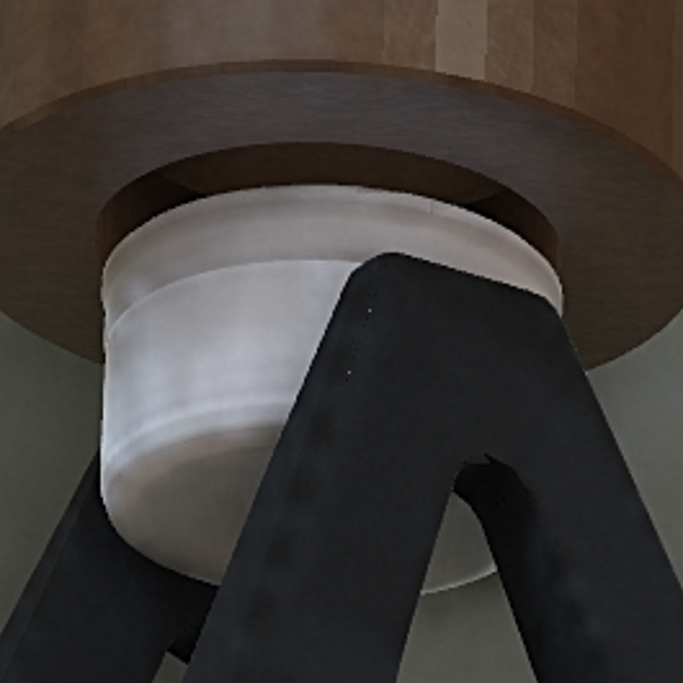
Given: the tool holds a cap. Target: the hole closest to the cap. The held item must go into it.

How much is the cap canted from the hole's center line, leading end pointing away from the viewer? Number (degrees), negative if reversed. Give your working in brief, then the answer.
Leading end at [333, 287]
10 mm back along its center line: [326, 420]
If it were straight, that would be at [326, 420]
The difference has a component of 0.4 px toward the viewer
At about 6.13 px/mm, that's 0.4 / 6.13 = 0.1 mm
Its rear end leans asin(0.1 / 10) = 1° that way, so its leading end points away from the viewer
So: 1
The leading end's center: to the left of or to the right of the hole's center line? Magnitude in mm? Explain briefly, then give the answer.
Leading end at [333, 287], hole at [327, 250]
Gap along the axis ≈ 2.9 mm
Pushed straight in, it lands at [334, 249]
Its miss has a component of 7.3 px to the right
Scale that way ≈ 14.6 px/mm
Offset = 7.3 / 14.6 = 0.5 mm
So: right, 0.5 mm
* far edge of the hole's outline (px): [322, 350]
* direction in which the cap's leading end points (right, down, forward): [0.03, -0.89, 0.45]
